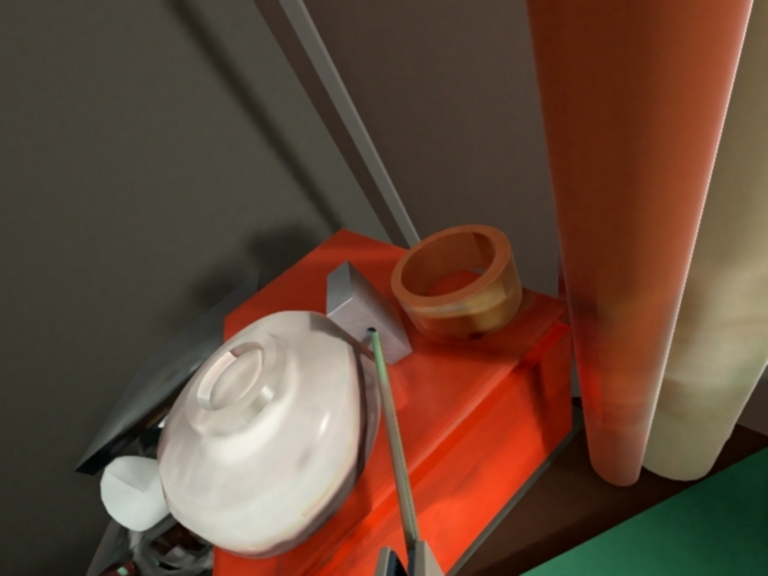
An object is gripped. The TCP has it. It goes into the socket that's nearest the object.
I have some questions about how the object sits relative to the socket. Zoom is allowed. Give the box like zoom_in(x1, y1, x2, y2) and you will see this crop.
zoom_in(330, 290, 430, 390)
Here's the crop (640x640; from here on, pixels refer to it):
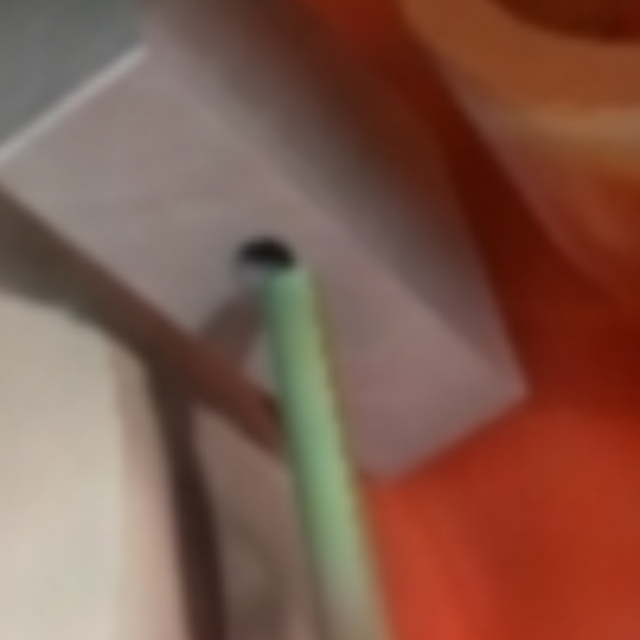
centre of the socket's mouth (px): (261, 263)
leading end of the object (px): (290, 285)
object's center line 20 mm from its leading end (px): (320, 451)
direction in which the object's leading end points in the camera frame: [-0.18, -0.72, 0.67]
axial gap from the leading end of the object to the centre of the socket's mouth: 7 mm
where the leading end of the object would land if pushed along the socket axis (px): (282, 245)
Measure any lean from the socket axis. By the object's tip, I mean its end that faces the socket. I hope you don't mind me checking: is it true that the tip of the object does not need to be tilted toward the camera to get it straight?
Yes
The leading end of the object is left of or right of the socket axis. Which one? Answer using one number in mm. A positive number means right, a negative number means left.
3
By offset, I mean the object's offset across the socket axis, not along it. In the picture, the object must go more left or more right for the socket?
More left
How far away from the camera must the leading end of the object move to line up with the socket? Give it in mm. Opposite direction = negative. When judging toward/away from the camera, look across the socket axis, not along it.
2
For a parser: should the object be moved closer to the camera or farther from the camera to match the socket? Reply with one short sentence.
It should be moved farther from the camera.
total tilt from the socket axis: 13°
